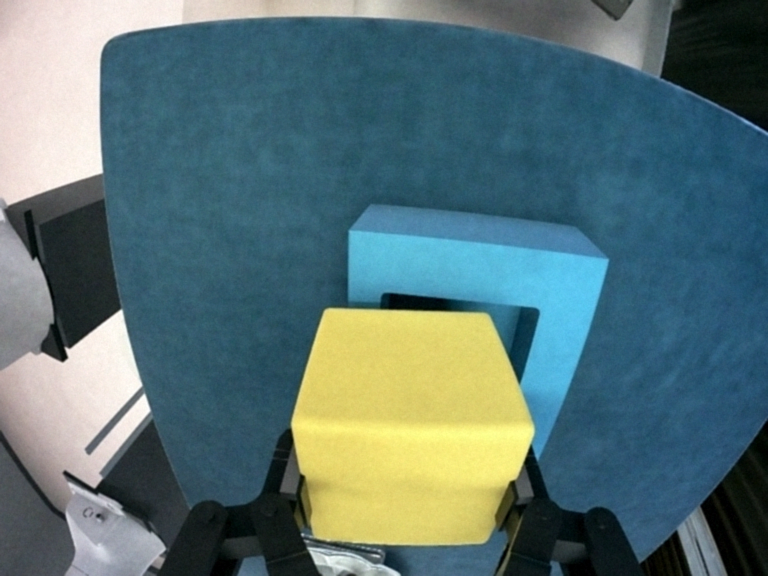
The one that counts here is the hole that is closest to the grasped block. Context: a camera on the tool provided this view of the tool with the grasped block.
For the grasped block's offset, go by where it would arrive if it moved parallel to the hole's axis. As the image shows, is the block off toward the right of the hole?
No
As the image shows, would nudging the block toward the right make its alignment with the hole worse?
No
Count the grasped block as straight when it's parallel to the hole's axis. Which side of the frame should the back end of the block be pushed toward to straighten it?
Left
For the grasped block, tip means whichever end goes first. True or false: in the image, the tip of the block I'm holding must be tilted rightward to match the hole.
True
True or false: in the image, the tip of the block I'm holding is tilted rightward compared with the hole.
False
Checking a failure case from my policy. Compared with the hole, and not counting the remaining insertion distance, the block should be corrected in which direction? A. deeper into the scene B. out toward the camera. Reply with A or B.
B
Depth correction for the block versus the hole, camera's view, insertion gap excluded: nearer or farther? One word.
nearer
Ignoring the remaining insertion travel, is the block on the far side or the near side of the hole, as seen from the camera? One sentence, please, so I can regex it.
It is on the far side.
